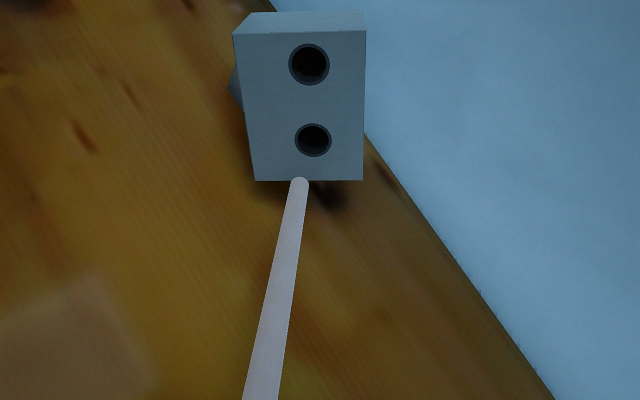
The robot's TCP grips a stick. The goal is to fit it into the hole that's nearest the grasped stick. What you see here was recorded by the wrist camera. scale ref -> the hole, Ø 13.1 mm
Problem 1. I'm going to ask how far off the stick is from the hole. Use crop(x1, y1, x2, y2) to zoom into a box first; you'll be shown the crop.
crop(220, 100, 350, 230)
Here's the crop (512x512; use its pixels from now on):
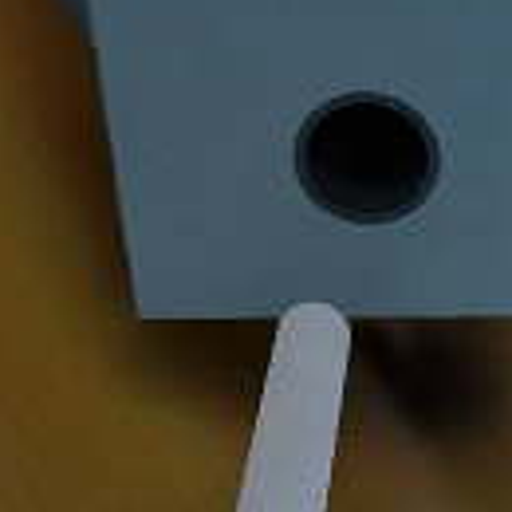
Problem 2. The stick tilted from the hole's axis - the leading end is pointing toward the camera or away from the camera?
Away
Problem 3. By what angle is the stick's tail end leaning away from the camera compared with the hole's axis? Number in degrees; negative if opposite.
-4
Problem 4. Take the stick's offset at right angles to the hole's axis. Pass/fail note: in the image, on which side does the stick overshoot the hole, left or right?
Left
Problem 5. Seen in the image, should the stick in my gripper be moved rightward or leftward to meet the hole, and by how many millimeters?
Rightward, 3 mm
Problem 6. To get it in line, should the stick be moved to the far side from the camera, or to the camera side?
To the camera side, 9 mm.
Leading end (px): (314, 331)
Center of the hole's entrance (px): (366, 160)
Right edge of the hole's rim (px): (427, 170)
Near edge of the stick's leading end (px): (319, 300)
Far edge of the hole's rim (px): (357, 213)
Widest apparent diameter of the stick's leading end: 72 px
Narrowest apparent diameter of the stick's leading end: 62 px
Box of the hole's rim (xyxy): [305, 103, 428, 214]
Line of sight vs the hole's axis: 27°
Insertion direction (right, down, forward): [0.05, -0.58, 0.81]
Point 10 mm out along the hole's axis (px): (360, 205)
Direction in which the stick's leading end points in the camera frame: [0.05, -0.53, 0.85]
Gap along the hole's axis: 20 mm
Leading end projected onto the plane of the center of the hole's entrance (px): (331, 232)
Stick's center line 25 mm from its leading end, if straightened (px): (287, 489)
